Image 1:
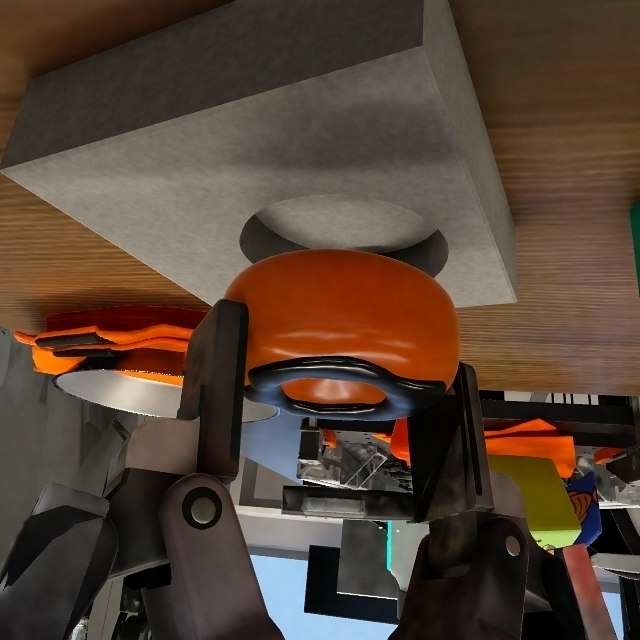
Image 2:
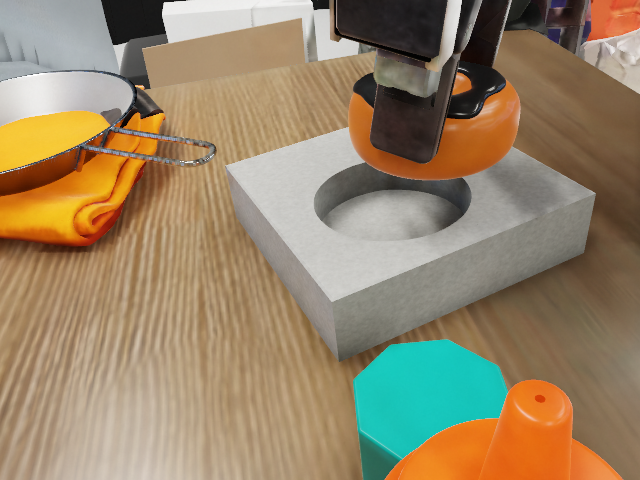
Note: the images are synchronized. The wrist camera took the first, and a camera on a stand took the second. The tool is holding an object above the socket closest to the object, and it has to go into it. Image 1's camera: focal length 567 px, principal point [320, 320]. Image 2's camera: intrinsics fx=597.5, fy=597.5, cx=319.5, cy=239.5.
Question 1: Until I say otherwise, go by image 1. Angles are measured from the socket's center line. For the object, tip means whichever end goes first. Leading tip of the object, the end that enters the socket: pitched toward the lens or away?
Away
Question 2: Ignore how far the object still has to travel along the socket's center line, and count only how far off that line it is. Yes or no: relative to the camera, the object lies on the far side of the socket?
No
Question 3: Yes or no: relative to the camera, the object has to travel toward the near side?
No
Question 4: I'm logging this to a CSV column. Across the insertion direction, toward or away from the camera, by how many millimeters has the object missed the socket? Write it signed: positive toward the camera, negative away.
15.6
